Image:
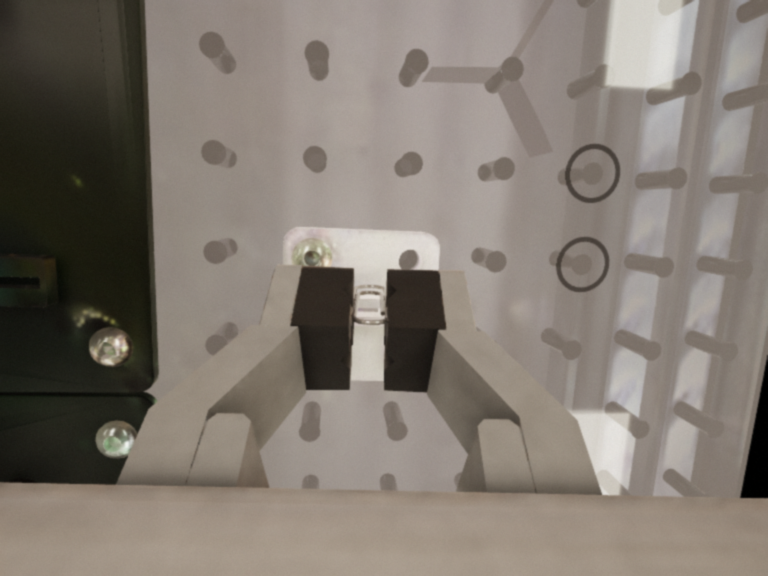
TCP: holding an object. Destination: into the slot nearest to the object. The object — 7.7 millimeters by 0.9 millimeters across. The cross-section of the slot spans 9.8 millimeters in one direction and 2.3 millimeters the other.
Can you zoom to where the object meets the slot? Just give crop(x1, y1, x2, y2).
crop(300, 200, 420, 320)
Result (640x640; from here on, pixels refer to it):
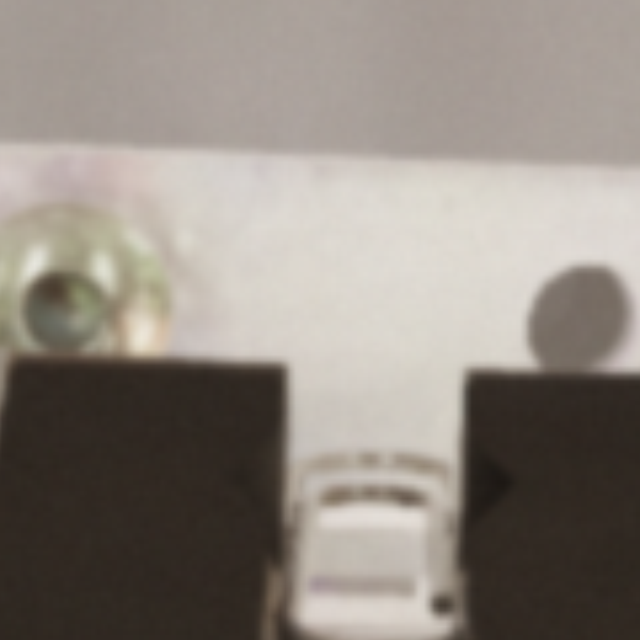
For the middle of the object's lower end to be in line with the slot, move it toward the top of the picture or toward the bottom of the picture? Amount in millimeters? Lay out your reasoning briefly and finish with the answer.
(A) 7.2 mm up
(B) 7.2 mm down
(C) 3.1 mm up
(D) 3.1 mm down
Leading end at (375, 459), slot at (326, 600)
Gap along the axis ≈ 3.2 mm
Pushed straight in, it lands at (370, 447)
Its miss has a component of 152.4 px toward the top of the picture
Scale that way ≈ 21.23 px/mm
Offset = 152.4 / 21.23 = 7.2 mm
Final answer: B
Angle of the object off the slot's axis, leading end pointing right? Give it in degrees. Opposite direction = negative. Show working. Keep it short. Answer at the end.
Leading end at (375, 459)
30 mm back along its center line: (366, 621)
If it were straight, that would be at (442, 612)
The difference has a component of 76.6 px left
At about 30.24 px/mm, that's 76.6 / 30.24 = 2.5 mm
Its back end leans asin(2.5 / 30) = 5° that way, so its leading end points right
Final answer: +5
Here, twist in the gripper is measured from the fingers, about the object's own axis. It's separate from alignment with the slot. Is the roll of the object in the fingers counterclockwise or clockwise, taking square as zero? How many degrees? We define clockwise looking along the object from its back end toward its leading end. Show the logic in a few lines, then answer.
Across its leading end, its midline runs from (311, 457) to (440, 460)
Square in the fingers, that would run from (311, 457) to (440, 461)
So it's rolled about 1° counterclockwise
Final answer: counterclockwise, 1°
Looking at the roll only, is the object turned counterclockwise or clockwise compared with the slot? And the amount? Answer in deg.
counterclockwise, 1°
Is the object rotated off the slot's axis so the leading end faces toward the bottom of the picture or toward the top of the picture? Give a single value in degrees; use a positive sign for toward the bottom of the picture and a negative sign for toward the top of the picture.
0
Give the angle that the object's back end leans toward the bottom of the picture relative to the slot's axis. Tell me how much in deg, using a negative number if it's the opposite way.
0
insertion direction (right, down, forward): [-0.10, -0.17, 0.98]
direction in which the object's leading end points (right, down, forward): [-0.02, -0.18, 0.98]
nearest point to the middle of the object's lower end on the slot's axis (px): (330, 616)
